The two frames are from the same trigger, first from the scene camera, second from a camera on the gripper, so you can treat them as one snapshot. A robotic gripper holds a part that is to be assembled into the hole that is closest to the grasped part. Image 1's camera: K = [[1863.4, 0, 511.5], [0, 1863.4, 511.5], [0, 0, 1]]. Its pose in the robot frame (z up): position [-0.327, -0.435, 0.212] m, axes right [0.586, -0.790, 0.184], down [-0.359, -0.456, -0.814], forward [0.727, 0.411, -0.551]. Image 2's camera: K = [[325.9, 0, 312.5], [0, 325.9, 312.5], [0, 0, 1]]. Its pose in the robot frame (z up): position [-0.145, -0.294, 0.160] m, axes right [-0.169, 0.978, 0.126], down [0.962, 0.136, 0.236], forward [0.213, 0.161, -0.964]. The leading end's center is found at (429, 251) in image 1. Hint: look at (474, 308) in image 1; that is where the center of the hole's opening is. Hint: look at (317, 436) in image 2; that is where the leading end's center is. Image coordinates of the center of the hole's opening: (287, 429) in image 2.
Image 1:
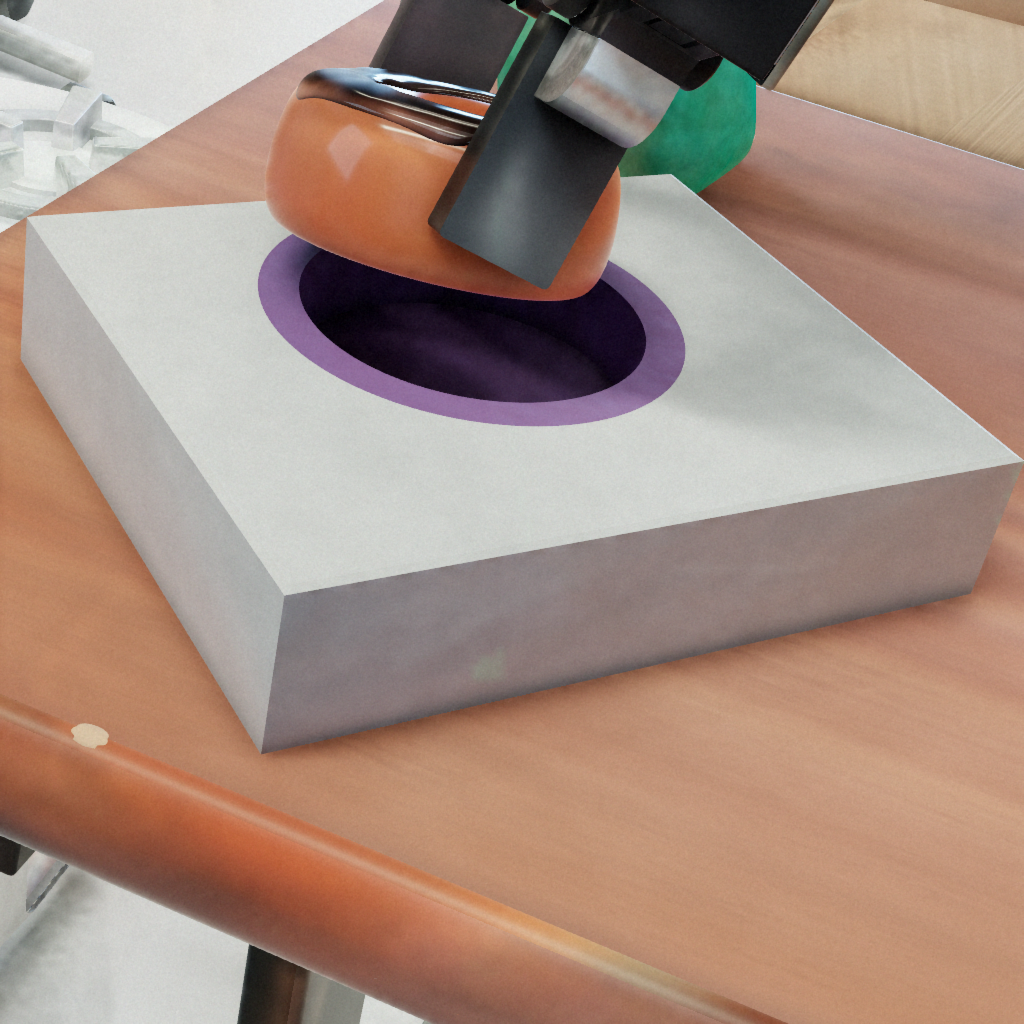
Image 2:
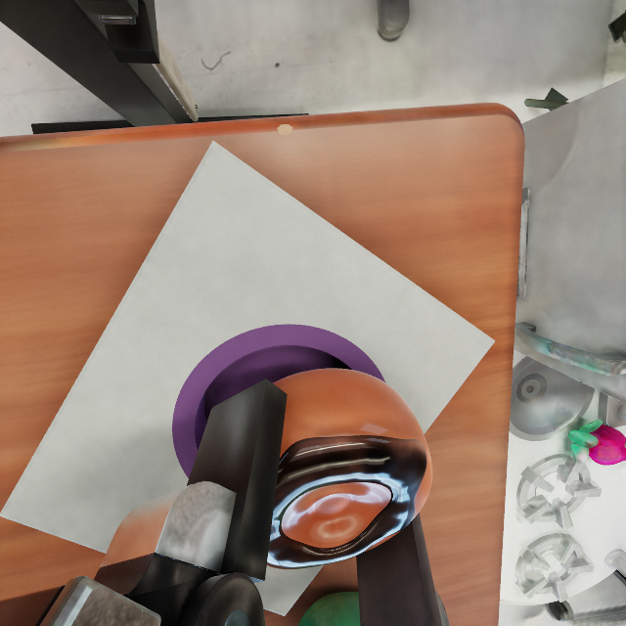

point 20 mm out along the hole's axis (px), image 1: (494, 205)
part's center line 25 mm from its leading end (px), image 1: (463, 110)
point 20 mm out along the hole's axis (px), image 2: (290, 470)
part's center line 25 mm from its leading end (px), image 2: (335, 514)
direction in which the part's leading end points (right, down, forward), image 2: [-0.17, -0.49, 0.86]
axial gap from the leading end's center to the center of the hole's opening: 8.4 mm
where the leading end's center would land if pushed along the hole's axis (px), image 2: (313, 421)
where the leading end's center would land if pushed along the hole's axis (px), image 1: (421, 294)

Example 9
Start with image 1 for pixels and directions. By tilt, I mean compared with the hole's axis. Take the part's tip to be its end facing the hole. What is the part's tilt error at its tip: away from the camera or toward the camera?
The tip is off by 16° toward the camera.

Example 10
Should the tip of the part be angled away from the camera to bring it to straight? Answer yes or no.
yes

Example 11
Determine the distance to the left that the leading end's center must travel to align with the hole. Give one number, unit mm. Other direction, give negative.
-9.5

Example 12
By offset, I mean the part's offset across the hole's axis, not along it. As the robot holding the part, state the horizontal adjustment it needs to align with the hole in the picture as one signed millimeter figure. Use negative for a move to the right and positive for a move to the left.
-9.5 mm

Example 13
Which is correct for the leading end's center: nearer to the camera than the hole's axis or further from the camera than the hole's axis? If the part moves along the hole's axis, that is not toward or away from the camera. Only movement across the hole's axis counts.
further

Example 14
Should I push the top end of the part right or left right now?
Left

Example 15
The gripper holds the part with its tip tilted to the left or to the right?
The tip is tilted to the left.

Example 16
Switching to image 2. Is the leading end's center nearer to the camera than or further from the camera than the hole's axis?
nearer
